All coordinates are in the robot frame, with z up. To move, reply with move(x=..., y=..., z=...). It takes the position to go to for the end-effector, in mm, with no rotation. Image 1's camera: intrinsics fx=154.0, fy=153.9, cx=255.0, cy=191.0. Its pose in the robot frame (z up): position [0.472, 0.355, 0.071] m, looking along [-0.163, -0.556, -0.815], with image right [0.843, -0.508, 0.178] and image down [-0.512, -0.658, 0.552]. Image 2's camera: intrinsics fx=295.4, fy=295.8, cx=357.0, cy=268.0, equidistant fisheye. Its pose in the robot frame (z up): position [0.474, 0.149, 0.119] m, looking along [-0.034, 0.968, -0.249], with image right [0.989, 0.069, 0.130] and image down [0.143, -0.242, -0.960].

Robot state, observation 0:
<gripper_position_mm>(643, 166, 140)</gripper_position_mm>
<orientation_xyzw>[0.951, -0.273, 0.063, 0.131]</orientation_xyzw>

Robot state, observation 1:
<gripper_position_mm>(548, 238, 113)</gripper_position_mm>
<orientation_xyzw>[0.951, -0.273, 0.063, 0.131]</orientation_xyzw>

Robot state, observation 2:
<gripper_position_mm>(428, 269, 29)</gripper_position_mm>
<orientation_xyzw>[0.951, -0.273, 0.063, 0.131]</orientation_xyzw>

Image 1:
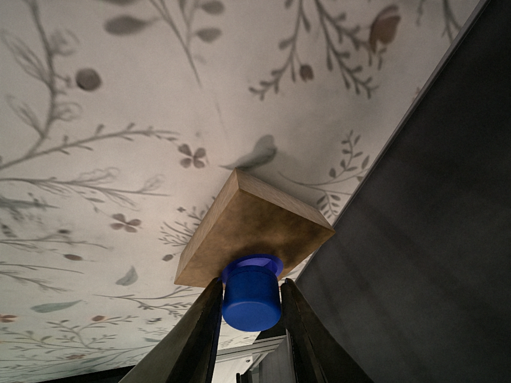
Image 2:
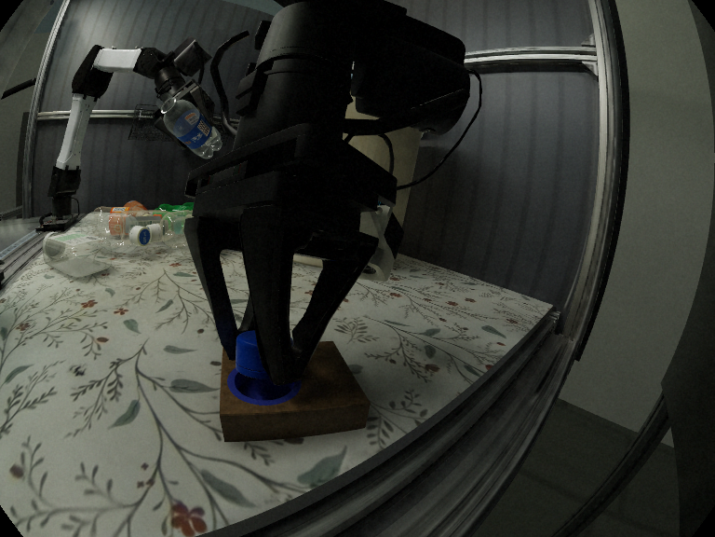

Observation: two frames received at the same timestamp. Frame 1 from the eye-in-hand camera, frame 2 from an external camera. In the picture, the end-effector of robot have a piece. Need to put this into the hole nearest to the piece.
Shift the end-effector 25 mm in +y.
move(x=428, y=294, z=29)

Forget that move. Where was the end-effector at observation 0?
(643, 166, 140)

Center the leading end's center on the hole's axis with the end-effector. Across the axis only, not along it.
move(x=428, y=267, z=29)
